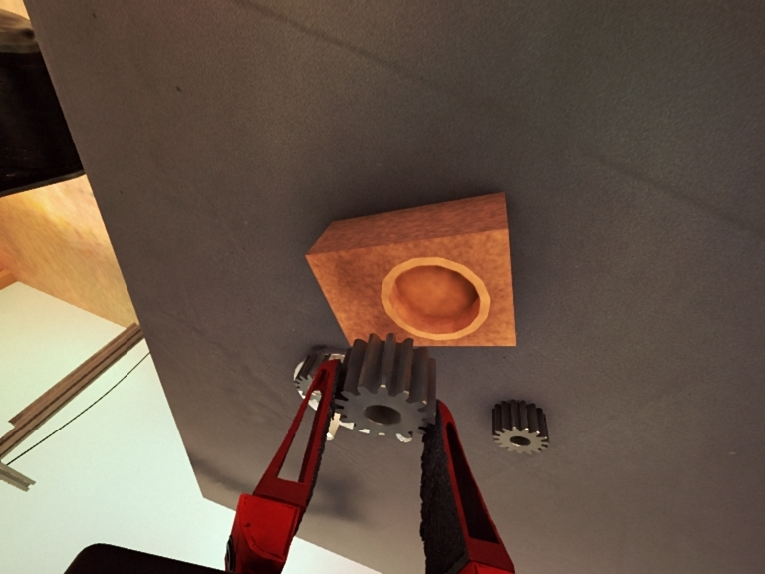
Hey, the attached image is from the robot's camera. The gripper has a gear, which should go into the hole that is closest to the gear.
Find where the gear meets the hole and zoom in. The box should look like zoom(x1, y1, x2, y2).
zoom(300, 230, 510, 440)
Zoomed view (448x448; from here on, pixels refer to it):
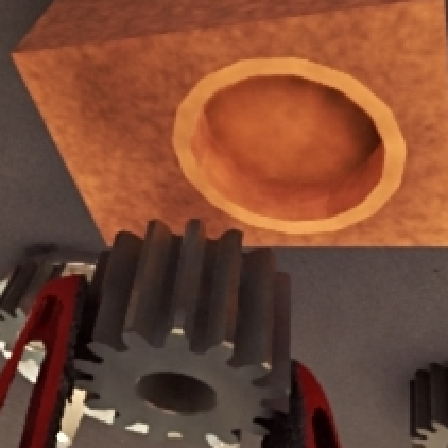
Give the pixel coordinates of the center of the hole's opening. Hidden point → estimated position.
(283, 154)
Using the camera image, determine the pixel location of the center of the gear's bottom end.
(193, 282)
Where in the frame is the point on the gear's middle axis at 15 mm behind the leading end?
(183, 344)
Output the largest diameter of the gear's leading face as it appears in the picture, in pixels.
196
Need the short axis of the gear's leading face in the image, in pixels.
118
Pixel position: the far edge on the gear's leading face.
(182, 335)
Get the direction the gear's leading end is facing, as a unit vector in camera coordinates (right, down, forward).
[0.15, -0.64, 0.76]
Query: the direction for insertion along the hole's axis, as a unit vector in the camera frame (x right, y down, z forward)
[0.26, -0.62, 0.74]
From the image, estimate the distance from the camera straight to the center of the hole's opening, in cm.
16.4 cm
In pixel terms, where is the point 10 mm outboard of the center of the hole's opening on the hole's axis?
(278, 182)
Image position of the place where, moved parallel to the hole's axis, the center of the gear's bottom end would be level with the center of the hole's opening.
(227, 167)
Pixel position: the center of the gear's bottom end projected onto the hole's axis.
(259, 273)
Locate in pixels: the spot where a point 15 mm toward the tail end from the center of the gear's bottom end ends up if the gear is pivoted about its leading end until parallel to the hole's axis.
(175, 342)
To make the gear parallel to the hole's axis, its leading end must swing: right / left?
right
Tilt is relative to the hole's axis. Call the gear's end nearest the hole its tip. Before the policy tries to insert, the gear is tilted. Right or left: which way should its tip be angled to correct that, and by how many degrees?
Right, 7 degrees
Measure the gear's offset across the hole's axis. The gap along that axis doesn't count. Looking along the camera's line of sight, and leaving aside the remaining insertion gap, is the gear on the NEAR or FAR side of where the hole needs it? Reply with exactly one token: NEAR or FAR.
FAR
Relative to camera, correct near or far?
Near
